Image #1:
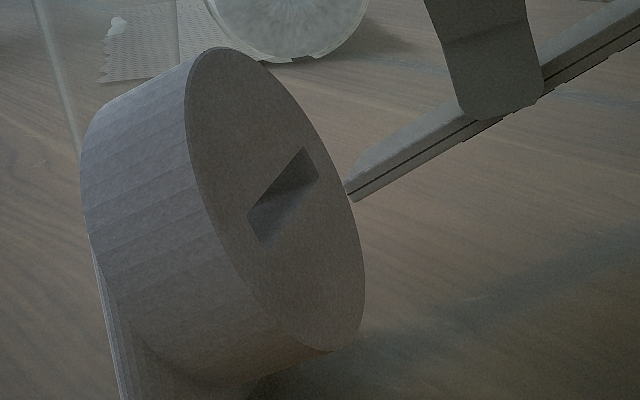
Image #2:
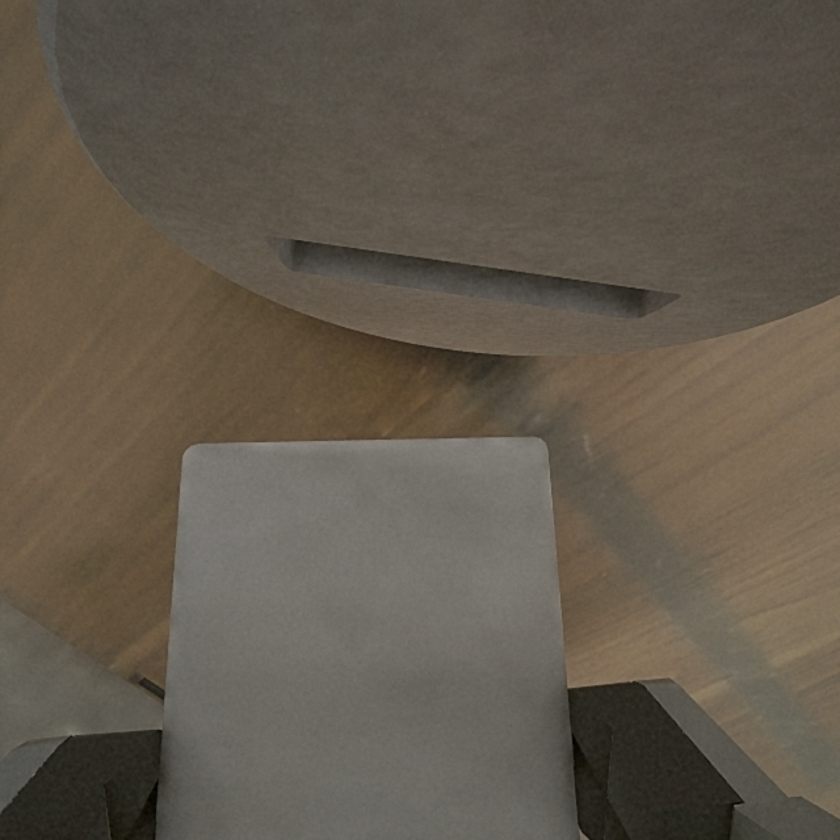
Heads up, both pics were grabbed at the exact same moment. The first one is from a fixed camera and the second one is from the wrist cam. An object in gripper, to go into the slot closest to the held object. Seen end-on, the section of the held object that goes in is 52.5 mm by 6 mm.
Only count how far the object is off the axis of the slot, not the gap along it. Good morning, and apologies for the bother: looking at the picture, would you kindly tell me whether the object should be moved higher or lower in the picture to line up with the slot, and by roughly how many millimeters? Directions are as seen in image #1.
Higher, by 3.1 mm
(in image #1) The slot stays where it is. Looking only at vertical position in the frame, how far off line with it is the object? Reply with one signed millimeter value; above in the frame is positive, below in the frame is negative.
-3.1 mm
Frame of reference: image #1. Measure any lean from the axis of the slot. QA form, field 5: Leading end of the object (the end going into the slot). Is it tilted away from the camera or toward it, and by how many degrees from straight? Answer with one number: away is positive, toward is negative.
-7°
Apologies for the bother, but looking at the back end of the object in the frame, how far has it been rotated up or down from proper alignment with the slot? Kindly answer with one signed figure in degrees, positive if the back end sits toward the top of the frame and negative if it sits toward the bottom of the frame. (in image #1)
+6°
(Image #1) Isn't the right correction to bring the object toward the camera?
No
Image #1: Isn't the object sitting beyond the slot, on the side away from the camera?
No
